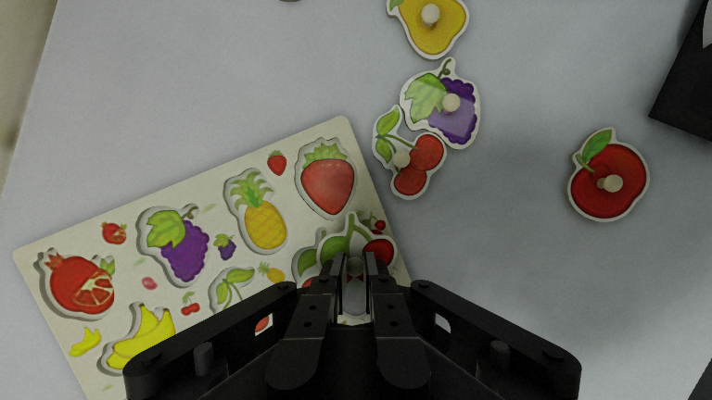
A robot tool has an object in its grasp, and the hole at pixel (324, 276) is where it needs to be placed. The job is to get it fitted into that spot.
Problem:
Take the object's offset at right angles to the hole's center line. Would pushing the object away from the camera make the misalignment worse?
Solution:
No

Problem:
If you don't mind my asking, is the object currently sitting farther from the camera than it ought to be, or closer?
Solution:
closer

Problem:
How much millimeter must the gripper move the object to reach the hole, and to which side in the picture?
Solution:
19 mm to the left

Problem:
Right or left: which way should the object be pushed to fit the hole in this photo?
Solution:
It should be pushed to the left.
